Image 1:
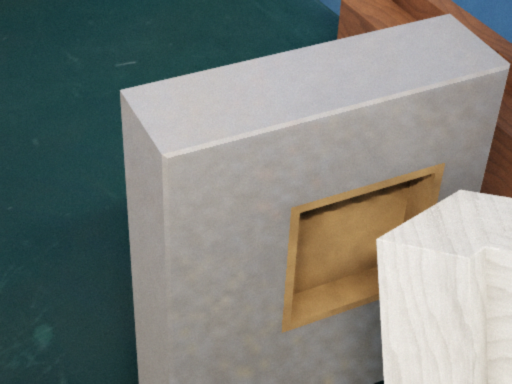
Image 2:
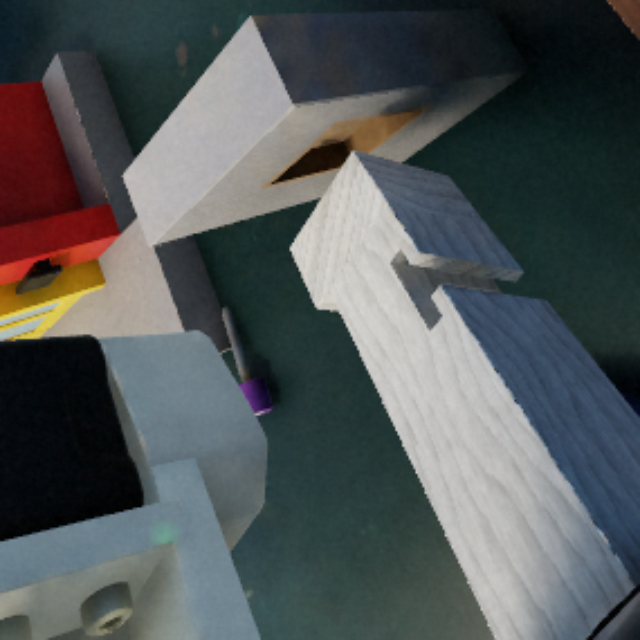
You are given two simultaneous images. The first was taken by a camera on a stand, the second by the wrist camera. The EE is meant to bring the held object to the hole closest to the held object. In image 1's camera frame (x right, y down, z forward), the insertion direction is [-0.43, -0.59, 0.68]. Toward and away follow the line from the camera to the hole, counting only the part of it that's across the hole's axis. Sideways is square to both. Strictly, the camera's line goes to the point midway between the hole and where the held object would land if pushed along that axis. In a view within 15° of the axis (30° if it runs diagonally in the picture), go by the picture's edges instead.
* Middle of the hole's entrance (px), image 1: [361, 249]
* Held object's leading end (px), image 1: [422, 285]
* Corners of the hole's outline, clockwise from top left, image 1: [299, 213], [435, 172], [414, 281], [290, 323]
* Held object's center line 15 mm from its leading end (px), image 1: [473, 297]
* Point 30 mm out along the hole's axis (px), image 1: [417, 320]
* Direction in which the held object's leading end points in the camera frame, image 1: [-0.76, -0.14, 0.64]
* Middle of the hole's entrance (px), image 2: [346, 147]
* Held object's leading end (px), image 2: [370, 211]
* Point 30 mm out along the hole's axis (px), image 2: [384, 223]
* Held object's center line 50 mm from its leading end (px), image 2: [443, 331]
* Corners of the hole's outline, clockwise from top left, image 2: [269, 185], [337, 125], [424, 109], [354, 163]
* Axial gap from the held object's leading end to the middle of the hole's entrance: 25.1 mm
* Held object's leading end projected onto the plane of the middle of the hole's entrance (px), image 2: [338, 145]
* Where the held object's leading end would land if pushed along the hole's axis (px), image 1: [374, 228]
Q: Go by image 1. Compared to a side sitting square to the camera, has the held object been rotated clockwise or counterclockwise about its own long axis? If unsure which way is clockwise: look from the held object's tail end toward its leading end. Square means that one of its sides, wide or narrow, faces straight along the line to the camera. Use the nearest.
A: Counterclockwise
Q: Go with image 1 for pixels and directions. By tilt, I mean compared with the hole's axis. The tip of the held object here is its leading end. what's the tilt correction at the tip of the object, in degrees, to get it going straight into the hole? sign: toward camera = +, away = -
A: +3.0°
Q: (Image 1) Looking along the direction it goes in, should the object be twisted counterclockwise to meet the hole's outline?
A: Yes.
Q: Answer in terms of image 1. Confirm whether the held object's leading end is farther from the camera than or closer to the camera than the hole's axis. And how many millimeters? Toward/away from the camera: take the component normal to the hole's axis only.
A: Closer, 4.2 mm
